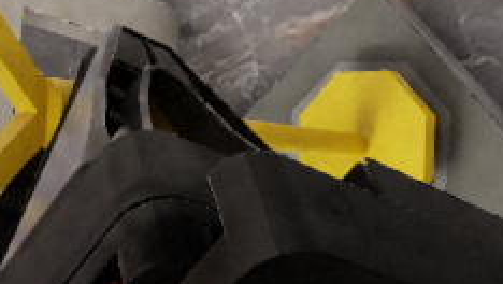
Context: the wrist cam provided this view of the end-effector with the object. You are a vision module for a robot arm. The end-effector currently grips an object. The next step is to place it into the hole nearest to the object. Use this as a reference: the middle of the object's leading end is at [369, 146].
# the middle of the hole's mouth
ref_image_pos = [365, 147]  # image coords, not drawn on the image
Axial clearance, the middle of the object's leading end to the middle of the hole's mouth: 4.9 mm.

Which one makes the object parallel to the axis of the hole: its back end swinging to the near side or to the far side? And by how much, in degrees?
7° to the near side
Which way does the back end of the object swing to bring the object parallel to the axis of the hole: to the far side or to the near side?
Near side
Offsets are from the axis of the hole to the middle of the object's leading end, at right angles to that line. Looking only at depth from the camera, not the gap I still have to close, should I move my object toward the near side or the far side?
Toward the far side.
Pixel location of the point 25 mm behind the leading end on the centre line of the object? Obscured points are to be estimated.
[314, 141]
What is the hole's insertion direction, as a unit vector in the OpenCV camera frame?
[0.45, 0.10, 0.89]
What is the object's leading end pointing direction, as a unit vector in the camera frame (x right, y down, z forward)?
[0.57, 0.04, 0.82]
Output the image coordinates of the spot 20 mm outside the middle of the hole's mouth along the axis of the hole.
[333, 138]
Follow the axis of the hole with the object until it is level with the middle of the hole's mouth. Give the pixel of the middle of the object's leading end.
[376, 148]
